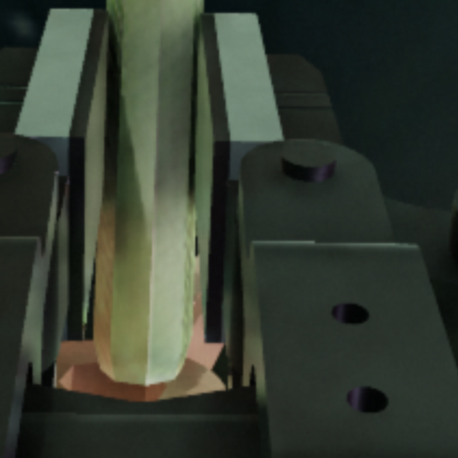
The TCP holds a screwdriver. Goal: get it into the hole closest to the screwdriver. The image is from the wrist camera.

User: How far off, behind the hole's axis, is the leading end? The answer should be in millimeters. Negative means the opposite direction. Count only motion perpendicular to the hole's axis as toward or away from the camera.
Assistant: 0
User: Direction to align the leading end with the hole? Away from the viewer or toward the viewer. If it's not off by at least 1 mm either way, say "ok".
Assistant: ok
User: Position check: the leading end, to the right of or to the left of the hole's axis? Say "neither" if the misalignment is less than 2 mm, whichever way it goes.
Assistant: right
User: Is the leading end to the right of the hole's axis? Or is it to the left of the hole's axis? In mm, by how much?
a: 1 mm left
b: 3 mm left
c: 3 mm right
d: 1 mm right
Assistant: c
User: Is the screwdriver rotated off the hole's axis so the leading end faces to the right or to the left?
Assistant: right
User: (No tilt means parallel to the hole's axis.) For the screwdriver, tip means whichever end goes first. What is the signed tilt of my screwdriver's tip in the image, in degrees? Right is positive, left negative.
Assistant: 4°
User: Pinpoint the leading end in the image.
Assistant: (141, 368)
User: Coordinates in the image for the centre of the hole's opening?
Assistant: (113, 384)
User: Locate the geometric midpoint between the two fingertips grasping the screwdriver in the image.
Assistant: (151, 111)
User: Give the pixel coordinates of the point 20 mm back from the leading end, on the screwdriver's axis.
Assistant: (146, 205)
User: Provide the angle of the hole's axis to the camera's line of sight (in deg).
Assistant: 67
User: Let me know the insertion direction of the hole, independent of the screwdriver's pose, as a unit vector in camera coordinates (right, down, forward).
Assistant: [-0.11, 0.99, 0.08]
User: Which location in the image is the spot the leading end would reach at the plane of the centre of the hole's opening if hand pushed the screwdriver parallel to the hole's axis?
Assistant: (140, 385)
